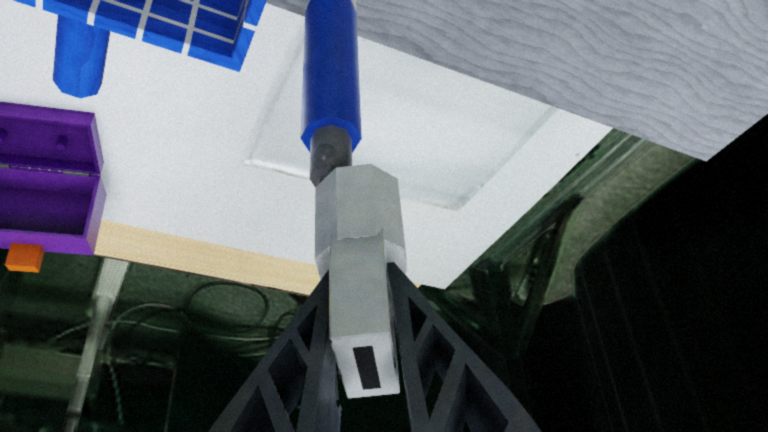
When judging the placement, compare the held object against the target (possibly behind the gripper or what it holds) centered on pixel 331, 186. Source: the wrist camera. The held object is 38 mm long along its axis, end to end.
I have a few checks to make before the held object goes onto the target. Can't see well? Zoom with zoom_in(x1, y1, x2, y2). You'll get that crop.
zoom_in(250, 120, 460, 330)
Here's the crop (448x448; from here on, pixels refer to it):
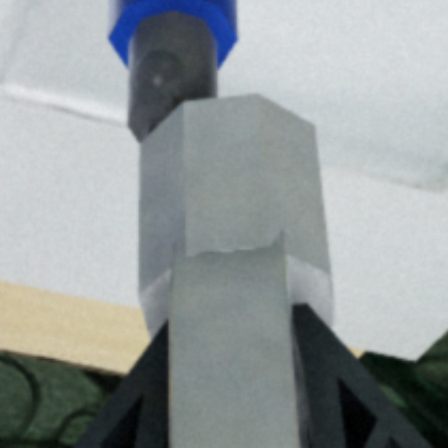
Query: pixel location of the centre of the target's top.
(173, 142)
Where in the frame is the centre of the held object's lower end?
(231, 157)
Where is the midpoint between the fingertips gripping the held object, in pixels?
(240, 327)
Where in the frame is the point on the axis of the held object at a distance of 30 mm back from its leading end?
(245, 437)
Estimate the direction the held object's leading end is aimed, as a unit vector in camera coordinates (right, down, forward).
[-0.06, -0.75, 0.66]
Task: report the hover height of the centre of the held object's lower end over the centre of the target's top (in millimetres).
2 mm
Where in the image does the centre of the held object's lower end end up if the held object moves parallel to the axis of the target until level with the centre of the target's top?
(230, 138)
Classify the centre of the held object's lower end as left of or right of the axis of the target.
Right
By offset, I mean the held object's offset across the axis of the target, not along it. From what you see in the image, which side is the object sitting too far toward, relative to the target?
The right
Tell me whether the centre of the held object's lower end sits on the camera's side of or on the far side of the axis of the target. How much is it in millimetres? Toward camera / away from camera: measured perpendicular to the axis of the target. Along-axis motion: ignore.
0 mm
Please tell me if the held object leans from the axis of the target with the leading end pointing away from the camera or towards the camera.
Away
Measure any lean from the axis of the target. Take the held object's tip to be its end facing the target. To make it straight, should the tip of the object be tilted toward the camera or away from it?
The tip should be tilted 5° toward the camera.
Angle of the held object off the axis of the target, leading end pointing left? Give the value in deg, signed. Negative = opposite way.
+1
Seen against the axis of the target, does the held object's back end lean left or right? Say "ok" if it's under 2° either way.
ok
